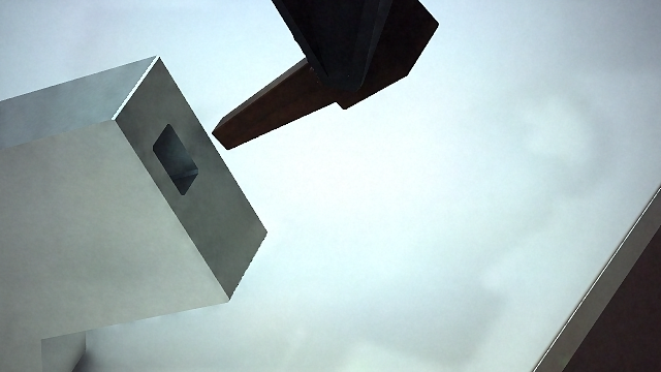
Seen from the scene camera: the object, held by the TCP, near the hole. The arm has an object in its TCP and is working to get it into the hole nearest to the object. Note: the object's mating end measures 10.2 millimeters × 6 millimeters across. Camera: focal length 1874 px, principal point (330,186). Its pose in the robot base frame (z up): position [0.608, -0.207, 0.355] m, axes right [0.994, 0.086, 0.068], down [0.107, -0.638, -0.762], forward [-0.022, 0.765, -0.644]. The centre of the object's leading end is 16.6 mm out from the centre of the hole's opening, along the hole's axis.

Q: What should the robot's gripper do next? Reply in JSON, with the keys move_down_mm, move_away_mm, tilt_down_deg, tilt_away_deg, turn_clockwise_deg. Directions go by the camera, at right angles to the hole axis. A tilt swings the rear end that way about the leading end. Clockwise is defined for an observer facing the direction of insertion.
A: {"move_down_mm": 2.7, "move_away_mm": 3.1, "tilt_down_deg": 11, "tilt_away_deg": 13, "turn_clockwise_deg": 0}
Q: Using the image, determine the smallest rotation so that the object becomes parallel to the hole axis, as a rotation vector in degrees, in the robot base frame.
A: [1, 16, 5]
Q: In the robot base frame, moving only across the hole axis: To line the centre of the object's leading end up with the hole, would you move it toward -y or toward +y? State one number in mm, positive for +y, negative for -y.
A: 1
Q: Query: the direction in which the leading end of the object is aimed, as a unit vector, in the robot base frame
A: [-0.61, 0.27, -0.74]
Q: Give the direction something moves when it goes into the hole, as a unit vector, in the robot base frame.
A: [-0.81, 0.21, -0.54]
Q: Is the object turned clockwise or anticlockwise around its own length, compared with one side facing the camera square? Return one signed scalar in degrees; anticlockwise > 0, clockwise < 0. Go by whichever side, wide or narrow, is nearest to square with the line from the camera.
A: 18
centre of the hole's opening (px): (175,159)
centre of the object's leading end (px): (224,134)
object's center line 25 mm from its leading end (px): (295,93)
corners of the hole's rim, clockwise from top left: (168,122), (199,171), (182,197), (151,148)
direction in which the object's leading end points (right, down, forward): [-0.64, 0.33, 0.70]
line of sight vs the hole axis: 54°
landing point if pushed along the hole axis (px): (164,150)
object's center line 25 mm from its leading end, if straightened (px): (318,110)
